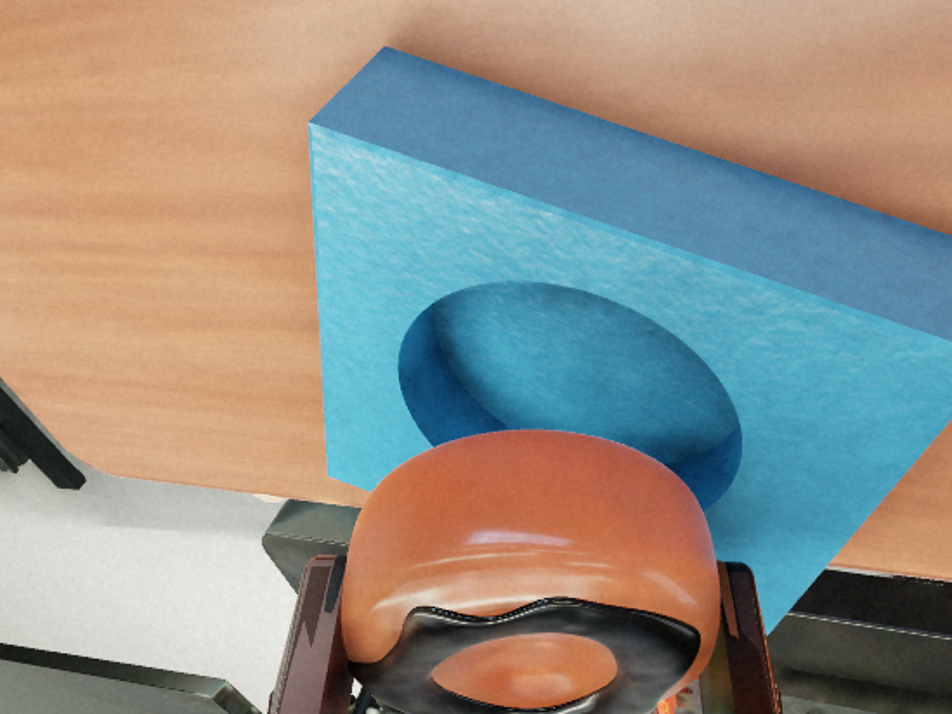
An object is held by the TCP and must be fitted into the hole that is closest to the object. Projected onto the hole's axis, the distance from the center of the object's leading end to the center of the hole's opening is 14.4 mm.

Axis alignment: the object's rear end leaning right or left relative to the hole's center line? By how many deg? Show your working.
Leading end at x=533, y=532
20 mm back along its center line: x=532, y=641
If it were straight, that would be at x=493, y=636
The difference has a component of 37.6 px right
At about 6.39 px/mm, that's 37.6 / 6.39 = 5.9 mm
Its rear end leans asin(5.9 / 20) = 17° that way, so its leading end points left
So: 17° right
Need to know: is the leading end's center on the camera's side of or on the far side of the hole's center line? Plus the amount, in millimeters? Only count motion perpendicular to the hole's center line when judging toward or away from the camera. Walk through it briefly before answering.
Leading end at x=533, y=532, hole at x=563, y=422
Gap along the axis ≈ 14.4 mm
Pushed straight in, it lands at x=557, y=468
Its miss has a component of 45.4 px away from the camera
Scale that way ≈ 3.39 px/mm
Offset = 45.4 / 3.39 = 13.4 mm
So: 13.4 mm to the far side
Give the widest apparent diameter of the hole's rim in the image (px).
359
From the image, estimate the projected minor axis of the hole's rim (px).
226
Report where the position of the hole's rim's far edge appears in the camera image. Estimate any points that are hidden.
x=529, y=512
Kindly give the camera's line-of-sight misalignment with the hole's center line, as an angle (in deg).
51
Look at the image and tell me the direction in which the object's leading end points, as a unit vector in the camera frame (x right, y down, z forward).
[-0.03, -0.72, 0.70]
